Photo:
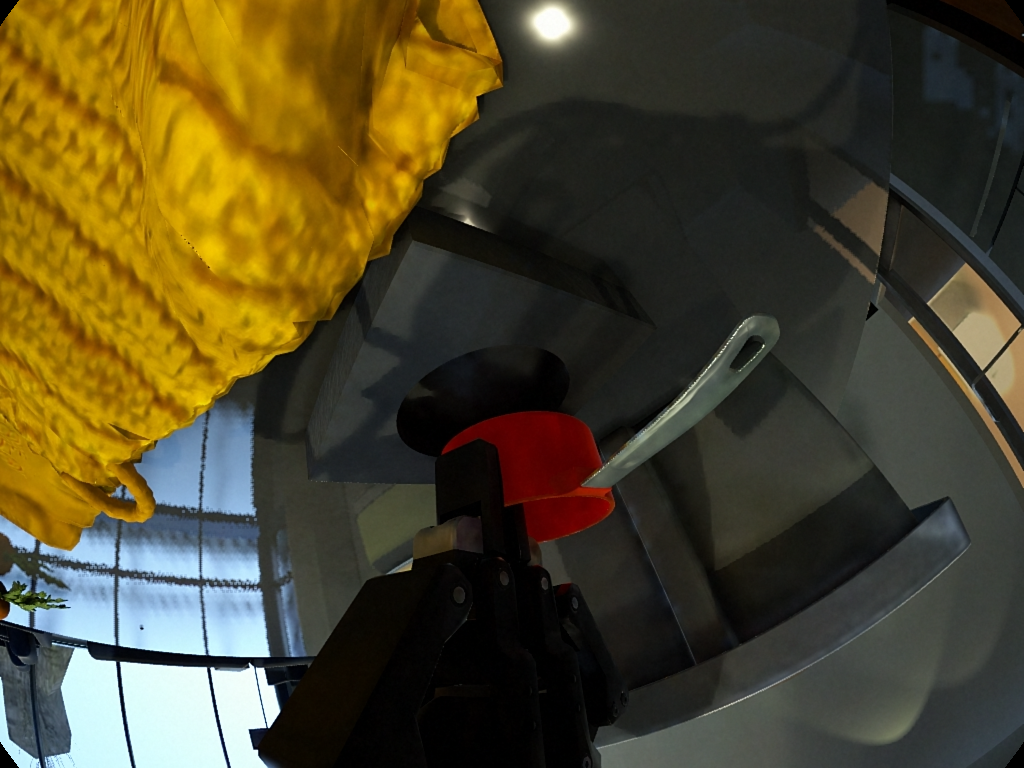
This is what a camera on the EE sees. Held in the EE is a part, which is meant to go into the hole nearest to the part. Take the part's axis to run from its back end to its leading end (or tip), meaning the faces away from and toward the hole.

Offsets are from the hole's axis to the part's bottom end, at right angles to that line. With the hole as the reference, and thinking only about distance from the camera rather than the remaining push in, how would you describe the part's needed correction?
Closer to the camera
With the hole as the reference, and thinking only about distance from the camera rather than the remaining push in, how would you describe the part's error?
Further from the camera than the target
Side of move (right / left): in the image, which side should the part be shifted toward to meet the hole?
Left
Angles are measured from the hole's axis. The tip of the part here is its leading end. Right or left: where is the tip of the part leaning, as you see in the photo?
right
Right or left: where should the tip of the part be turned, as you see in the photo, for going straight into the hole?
left
